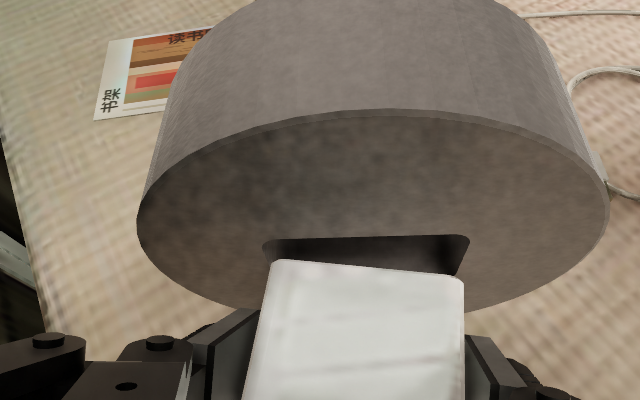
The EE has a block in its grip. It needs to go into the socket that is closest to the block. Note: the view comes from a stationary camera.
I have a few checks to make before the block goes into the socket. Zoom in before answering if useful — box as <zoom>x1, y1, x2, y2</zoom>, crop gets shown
<zoom>130, 30, 500, 400</zoom>
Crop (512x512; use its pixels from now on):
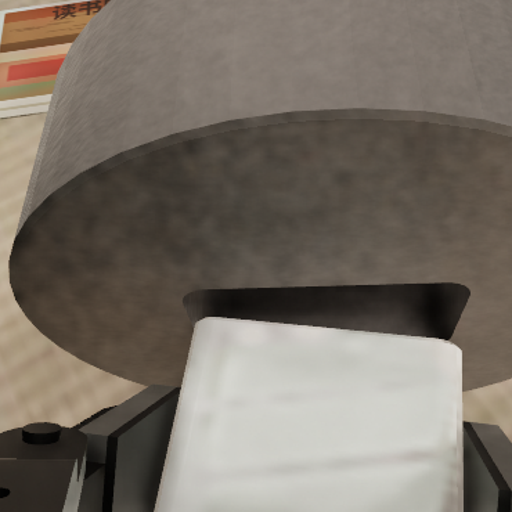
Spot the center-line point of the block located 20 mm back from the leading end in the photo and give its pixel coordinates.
[315, 448]
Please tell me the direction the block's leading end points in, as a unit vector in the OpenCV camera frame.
[0.15, -0.85, 0.50]
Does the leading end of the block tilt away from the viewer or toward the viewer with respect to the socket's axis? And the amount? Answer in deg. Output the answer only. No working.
1° toward
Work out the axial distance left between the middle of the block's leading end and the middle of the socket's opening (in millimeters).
6.8
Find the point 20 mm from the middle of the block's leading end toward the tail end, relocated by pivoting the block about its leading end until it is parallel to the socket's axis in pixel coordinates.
[329, 449]
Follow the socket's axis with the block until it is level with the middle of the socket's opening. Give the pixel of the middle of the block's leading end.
[323, 320]
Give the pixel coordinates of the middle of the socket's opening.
[323, 321]
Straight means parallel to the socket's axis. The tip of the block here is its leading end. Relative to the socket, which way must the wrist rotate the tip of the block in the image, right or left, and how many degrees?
Left, 8 degrees
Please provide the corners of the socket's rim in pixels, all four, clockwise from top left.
[177, 290], [476, 281], [446, 347], [203, 352]
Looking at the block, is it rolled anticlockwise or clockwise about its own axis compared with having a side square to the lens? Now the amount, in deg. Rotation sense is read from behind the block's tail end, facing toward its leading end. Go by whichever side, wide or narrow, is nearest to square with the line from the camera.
3° anticlockwise
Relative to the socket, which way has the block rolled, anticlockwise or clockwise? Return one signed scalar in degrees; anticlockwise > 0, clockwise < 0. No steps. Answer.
2
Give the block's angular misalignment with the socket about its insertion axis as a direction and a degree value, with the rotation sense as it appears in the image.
anticlockwise 2 deg
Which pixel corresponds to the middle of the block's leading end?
[325, 350]
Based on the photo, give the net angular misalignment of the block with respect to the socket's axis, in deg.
8
